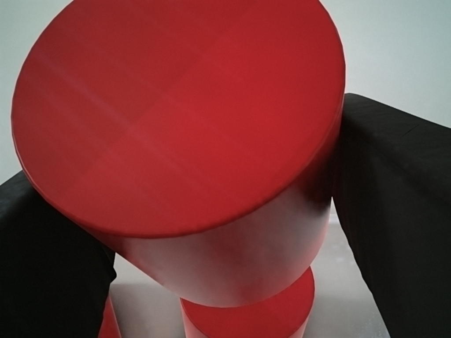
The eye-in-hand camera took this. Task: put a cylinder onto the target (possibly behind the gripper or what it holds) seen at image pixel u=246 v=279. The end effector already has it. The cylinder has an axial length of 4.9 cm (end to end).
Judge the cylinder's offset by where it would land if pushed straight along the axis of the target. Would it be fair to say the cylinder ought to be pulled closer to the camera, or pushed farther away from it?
pushed

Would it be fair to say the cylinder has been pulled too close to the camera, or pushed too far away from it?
pulled

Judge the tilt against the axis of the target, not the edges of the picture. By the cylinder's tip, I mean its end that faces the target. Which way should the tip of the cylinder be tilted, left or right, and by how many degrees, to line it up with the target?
Left, 8 degrees

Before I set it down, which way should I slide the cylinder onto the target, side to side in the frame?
Right

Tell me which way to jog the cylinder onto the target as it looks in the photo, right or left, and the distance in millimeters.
Right, 5.8 millimeters

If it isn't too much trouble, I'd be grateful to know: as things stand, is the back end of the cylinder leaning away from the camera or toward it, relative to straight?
Toward
